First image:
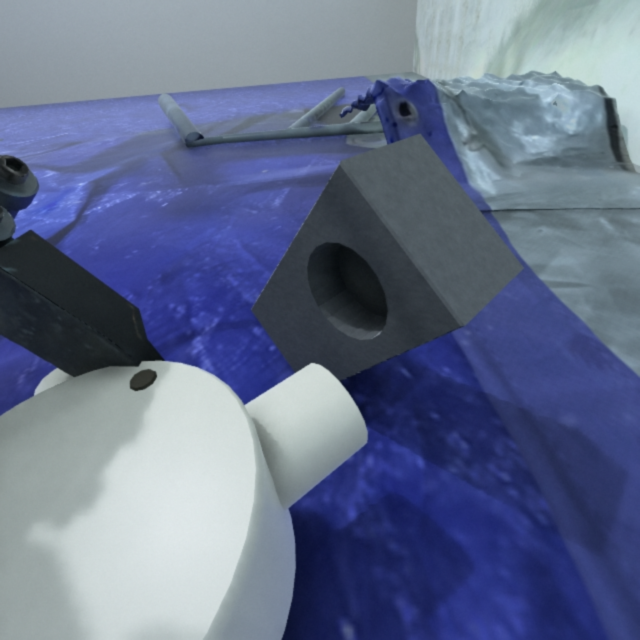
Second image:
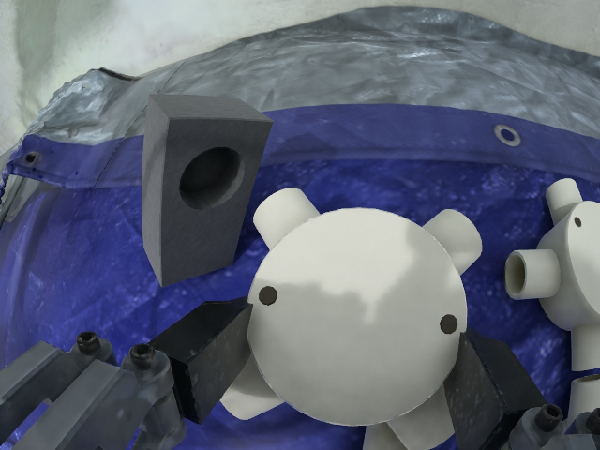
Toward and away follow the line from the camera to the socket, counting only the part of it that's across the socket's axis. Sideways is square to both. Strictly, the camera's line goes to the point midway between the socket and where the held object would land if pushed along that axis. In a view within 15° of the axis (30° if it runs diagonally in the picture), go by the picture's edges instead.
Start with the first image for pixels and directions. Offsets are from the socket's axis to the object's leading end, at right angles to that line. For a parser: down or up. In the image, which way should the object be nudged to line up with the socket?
up
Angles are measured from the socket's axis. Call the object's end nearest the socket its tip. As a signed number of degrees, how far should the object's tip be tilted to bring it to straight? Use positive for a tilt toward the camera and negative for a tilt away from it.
-9°
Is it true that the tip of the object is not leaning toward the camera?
No
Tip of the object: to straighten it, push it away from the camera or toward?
Away
